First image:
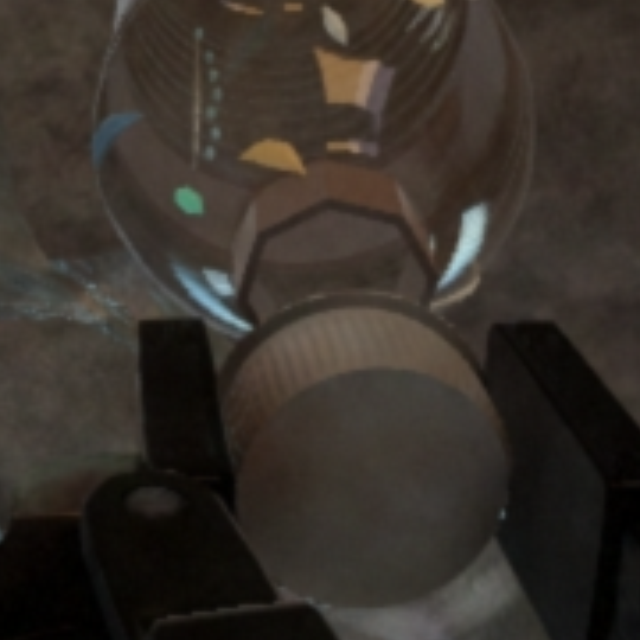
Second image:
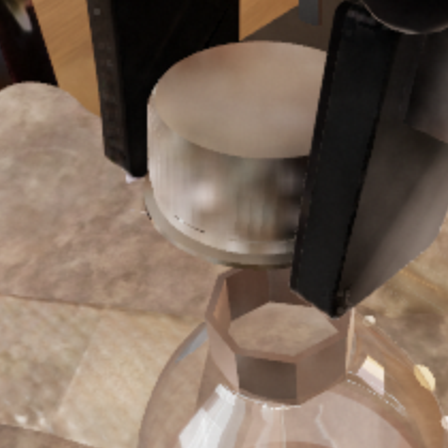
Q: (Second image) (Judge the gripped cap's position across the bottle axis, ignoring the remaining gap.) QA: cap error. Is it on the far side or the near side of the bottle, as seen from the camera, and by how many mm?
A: Near side, 1 mm

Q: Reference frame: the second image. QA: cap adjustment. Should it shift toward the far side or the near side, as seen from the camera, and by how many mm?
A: Far side, 1 mm

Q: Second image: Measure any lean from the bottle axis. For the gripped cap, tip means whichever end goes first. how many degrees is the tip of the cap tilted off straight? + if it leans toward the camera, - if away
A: +2°

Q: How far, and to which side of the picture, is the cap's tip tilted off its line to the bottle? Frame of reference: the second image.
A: 8° to the left

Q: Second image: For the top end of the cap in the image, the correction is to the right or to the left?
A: left

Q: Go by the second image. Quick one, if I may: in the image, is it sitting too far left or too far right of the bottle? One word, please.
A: left

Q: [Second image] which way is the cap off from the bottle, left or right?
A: left
